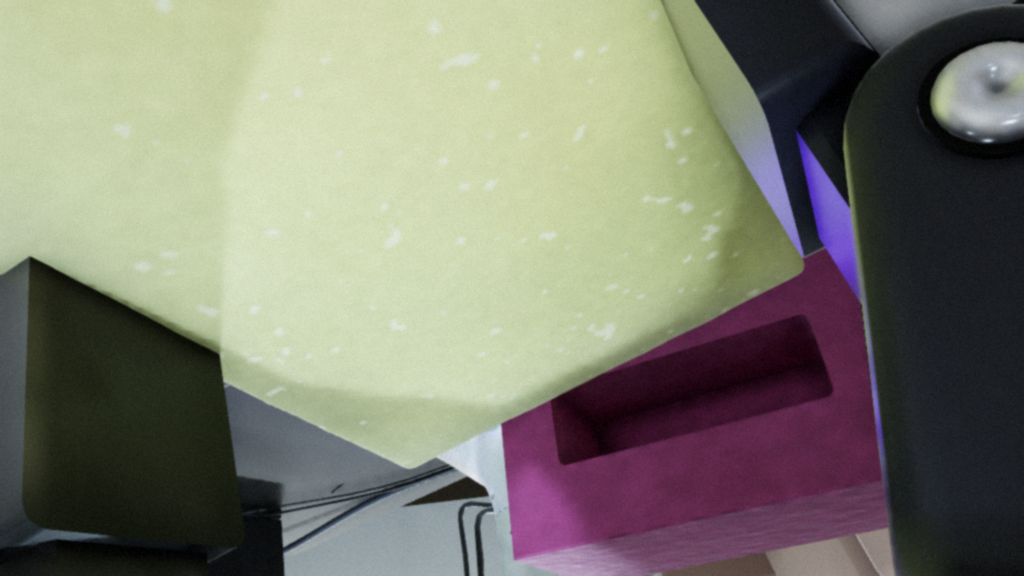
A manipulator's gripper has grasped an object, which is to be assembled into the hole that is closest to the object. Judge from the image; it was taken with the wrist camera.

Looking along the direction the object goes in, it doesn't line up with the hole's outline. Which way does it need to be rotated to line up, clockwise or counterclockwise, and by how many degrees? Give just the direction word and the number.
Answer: clockwise 11
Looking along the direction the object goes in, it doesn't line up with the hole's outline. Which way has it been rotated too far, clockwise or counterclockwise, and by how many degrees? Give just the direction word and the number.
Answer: counterclockwise 11
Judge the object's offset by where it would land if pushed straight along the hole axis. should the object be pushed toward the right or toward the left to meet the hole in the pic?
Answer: toward the left
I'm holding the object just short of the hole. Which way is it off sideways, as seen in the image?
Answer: Right.
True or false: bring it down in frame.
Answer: False
